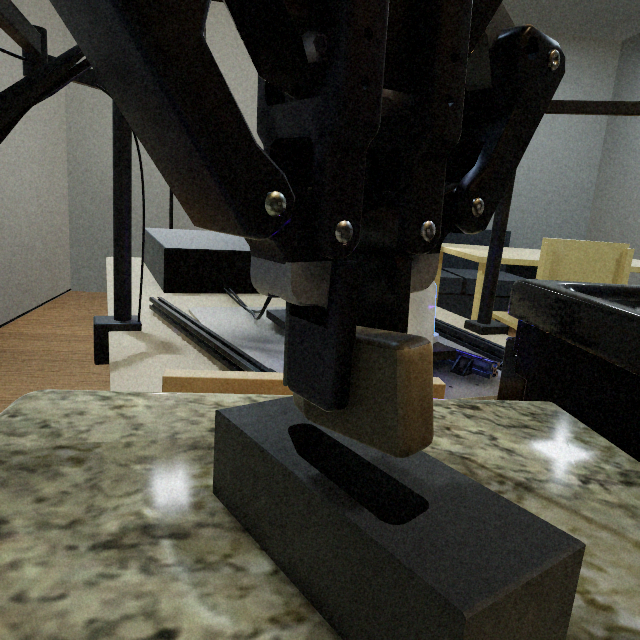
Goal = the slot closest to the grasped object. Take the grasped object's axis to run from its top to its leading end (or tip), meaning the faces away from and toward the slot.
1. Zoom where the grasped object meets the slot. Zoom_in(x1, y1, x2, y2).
zoom_in(130, 280, 440, 590)
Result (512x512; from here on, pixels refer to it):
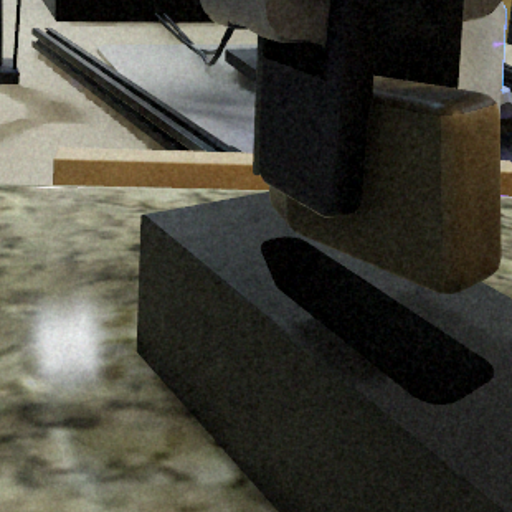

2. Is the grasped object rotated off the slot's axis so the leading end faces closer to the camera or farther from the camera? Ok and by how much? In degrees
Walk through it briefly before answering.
If it were straight, the grasped object would be seen about 66° from end-on
It's seen about 72° from end-on
Its top leans 72 - 66 = 6° farther from the camera, so its leading end points closer to the camera
Answer: closer, 6°

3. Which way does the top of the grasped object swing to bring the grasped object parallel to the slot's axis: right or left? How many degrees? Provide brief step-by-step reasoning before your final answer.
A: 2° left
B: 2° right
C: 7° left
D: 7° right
Leading end at (360, 244)
10 mm back along its center line: (358, 185)
If it were straight, that would be at (365, 187)
The difference has a component of 7.2 px left
At about 6.17 px/mm, that's 7.2 / 6.17 = 1.2 mm
Its top leans asin(1.2 / 10) = 7° that way, so its leading end points right
Answer: D
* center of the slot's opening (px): (350, 306)

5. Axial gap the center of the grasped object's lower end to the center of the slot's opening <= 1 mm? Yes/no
no
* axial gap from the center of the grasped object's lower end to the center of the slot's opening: 10.9 mm
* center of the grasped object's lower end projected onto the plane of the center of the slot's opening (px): (354, 304)
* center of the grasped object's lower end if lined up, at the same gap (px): (356, 245)
